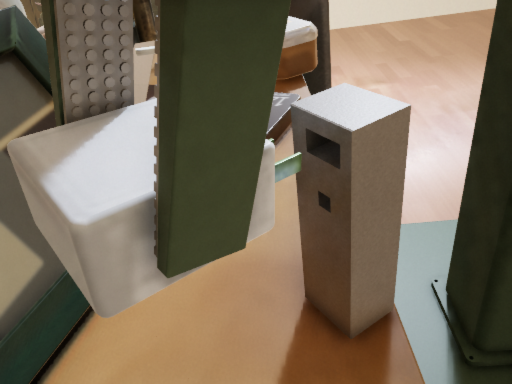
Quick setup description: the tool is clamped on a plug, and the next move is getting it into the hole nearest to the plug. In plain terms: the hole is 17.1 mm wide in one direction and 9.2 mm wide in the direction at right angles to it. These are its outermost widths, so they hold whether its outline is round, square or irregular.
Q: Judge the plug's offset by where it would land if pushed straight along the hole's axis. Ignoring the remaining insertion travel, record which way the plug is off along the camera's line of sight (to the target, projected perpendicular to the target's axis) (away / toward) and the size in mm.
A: Away, 1.6 mm

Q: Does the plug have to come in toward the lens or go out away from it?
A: in

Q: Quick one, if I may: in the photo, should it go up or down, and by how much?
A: Down, 3.1 mm

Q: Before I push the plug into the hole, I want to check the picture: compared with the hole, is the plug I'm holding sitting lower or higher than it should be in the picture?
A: higher

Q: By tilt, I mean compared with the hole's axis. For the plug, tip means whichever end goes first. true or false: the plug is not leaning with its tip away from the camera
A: false

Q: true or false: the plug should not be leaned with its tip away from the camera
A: true

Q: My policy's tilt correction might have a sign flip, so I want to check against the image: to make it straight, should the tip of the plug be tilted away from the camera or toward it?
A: The tip should be tilted toward the camera.
